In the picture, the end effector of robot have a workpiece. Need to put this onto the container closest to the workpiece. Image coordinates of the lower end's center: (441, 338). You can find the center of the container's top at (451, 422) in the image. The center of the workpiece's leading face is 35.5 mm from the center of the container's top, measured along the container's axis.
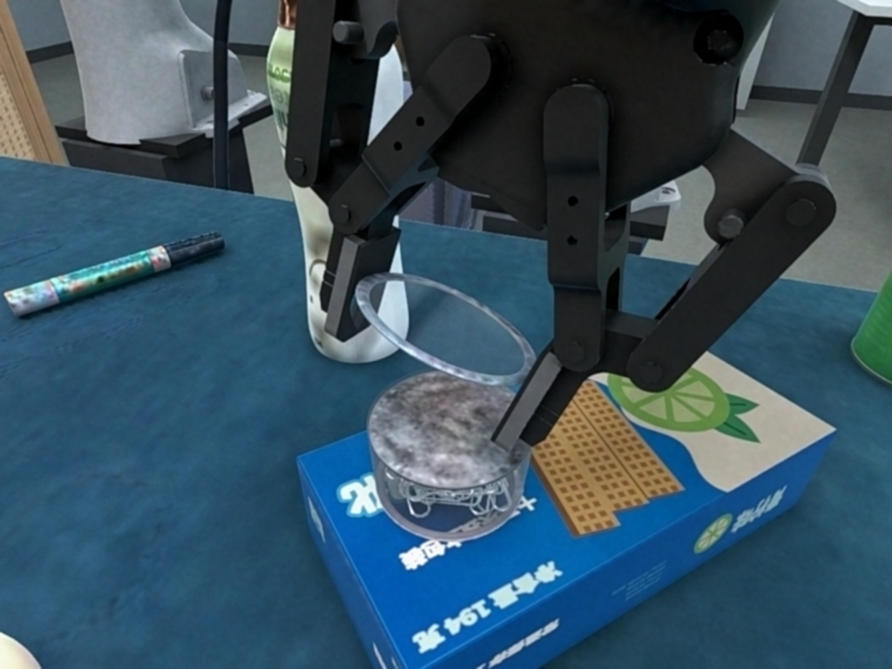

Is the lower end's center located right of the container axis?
no

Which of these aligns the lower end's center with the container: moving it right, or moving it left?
right

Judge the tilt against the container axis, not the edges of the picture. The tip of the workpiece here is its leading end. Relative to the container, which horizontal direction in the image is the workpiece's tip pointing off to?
Left

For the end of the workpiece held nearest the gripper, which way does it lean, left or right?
right

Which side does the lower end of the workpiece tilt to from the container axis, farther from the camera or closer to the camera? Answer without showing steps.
closer

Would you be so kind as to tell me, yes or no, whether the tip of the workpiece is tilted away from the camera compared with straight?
No
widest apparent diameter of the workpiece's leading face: 195 px
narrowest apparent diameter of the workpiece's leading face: 80 px
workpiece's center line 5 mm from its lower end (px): (448, 325)
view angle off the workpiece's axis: 66°
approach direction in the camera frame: [-0.02, 0.81, 0.59]
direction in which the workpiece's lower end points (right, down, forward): [-0.41, 0.82, 0.40]
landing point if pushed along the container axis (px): (440, 420)
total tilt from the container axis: 25°
